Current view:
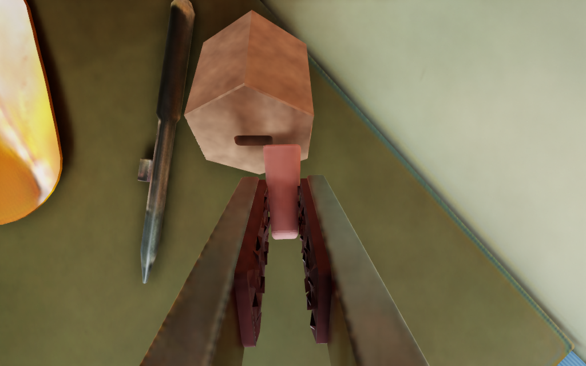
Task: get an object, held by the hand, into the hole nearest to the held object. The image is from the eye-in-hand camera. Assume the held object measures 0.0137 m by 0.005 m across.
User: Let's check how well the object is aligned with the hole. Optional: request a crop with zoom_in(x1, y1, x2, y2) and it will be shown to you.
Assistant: zoom_in(170, 60, 350, 240)
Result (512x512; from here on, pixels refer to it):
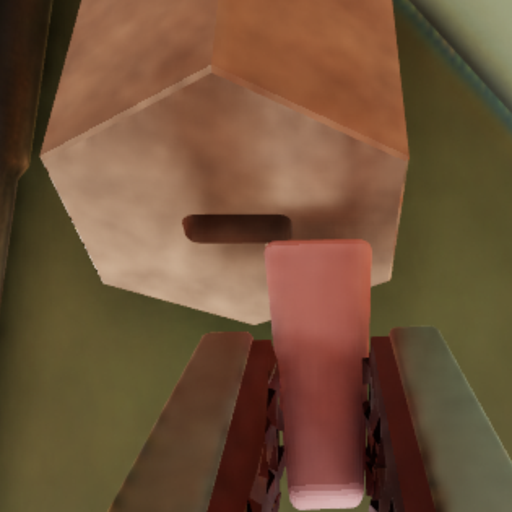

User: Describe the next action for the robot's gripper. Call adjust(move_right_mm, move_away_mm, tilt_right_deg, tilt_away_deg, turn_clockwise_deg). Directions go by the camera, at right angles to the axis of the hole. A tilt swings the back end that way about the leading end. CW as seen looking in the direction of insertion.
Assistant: adjust(-10.6, 3.9, -1, 0, 0)
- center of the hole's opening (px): (238, 229)
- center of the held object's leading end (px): (317, 247)
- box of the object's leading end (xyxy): [264, 234, 371, 259]
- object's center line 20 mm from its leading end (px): (323, 385)
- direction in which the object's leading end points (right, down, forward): [-0.05, -0.87, 0.49]
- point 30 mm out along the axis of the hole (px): (225, 432)
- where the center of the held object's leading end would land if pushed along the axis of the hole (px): (317, 213)
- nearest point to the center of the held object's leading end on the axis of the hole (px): (236, 262)
